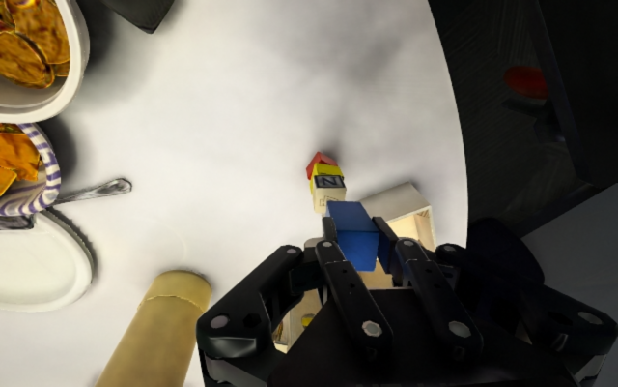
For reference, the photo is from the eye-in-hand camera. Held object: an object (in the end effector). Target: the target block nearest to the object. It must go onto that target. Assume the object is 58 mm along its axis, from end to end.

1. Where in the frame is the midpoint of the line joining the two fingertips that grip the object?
(351,228)
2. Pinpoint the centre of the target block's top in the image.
(330,200)
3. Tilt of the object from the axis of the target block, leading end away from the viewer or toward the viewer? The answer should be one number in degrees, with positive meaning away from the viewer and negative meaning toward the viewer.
+14
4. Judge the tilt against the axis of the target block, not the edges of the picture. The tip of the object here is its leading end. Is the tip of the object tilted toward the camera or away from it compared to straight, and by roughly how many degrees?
Away from the camera, 14°
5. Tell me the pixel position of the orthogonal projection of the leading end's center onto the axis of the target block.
(336,220)
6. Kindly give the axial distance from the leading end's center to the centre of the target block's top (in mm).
33 mm
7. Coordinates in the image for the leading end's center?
(342,216)
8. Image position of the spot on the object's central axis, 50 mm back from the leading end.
(352,245)
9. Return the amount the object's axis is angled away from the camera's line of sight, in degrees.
24 deg
